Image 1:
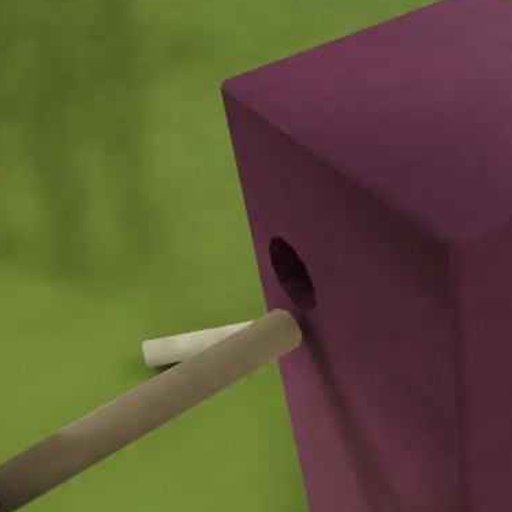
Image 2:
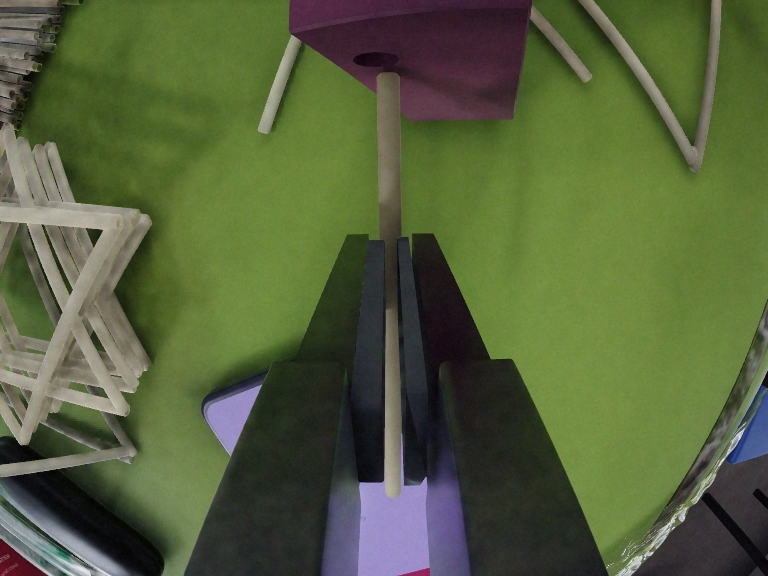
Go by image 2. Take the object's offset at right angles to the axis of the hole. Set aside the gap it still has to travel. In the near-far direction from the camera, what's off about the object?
It's too far from the camera.
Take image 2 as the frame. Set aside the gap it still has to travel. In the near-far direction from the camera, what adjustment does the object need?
Move it nearer the camera.
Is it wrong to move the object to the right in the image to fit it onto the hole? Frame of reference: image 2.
Yes
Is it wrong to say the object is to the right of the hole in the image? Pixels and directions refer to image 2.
No
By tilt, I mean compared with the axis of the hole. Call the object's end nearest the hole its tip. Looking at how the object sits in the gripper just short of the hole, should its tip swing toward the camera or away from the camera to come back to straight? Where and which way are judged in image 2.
Its tip should swing 5° away from the camera.
